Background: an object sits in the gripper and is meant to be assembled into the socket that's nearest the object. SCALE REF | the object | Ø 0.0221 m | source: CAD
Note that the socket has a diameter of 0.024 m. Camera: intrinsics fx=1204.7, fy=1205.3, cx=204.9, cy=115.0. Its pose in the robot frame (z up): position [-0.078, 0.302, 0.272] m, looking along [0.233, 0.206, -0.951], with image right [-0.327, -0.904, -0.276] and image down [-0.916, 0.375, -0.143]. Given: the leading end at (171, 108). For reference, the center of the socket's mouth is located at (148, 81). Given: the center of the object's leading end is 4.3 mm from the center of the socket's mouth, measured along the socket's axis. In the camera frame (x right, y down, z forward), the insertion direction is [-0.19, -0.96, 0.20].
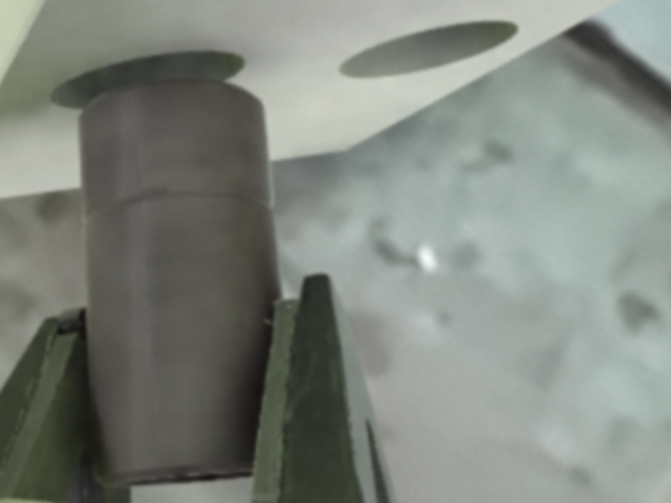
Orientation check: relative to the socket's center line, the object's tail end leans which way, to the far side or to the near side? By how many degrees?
Near side, 8°
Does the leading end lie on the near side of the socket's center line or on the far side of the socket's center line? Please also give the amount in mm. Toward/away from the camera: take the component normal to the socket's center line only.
Near side, 2.3 mm
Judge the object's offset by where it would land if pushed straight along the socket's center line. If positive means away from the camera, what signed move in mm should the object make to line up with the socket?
+2.3 mm
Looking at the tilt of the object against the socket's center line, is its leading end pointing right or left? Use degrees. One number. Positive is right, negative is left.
7
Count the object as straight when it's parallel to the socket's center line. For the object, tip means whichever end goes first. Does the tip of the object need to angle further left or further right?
Further left
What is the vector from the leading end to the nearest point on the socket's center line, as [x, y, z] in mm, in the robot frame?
[0.4, 2.6, -1.6]
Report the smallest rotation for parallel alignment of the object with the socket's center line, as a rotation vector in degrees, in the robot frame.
[-1, -9, 4]
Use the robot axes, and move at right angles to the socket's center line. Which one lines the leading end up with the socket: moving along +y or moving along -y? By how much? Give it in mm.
+y, 2.6 mm
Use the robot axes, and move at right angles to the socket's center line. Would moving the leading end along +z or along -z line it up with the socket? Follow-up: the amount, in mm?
-z, 1.6 mm
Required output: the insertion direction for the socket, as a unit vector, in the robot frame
[0.99, -0.15, 0.00]
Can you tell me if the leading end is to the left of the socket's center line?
No
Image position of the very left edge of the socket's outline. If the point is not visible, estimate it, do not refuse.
(50, 100)
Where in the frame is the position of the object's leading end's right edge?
(264, 101)
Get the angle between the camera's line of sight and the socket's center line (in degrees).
76°
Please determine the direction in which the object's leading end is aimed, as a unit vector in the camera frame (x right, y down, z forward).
[-0.08, -0.94, 0.33]
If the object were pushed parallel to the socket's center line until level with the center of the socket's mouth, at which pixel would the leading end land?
(164, 74)
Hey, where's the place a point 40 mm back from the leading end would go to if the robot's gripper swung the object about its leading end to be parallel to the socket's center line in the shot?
(236, 449)
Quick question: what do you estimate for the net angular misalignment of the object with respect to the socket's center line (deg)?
10°
